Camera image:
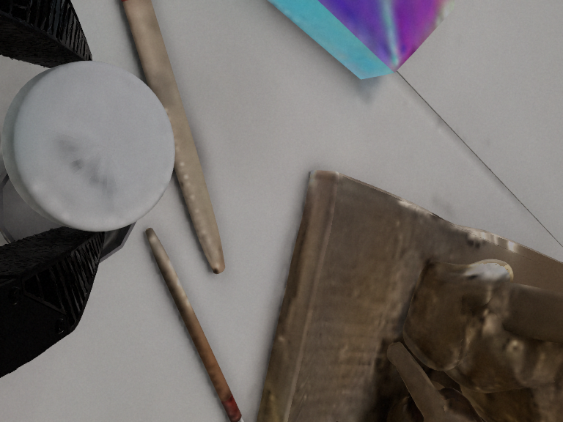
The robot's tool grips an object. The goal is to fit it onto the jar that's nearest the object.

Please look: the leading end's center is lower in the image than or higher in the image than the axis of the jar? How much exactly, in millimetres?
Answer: Higher, 21.8 mm
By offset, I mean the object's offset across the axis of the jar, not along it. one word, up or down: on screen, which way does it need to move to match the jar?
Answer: down
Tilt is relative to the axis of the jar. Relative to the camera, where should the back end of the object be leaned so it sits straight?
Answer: Toward the camera
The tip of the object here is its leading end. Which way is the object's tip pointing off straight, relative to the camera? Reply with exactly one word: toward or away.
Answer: toward
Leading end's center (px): [91, 148]
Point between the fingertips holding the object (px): [93, 148]
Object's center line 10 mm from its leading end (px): [105, 148]
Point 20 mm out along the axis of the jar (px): [93, 209]
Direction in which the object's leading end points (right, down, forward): [-0.75, -0.08, 0.65]
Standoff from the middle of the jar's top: 13.4 mm
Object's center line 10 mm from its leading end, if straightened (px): [101, 148]
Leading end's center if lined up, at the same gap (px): [86, 207]
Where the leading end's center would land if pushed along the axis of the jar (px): [79, 148]
